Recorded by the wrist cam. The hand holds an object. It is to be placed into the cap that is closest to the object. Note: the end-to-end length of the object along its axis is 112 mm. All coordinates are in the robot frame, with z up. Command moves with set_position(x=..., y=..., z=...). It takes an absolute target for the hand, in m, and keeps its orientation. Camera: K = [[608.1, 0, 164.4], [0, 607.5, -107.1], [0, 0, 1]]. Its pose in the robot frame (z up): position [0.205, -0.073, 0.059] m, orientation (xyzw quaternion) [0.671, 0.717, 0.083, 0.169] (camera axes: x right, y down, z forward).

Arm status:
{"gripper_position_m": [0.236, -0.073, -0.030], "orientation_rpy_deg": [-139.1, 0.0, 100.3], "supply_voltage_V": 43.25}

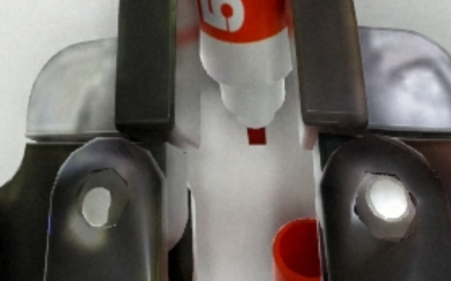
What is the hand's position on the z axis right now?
-0.030

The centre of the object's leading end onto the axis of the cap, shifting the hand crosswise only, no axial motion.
set_position(x=0.234, y=-0.066, z=-0.028)

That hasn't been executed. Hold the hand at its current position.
set_position(x=0.236, y=-0.073, z=-0.030)
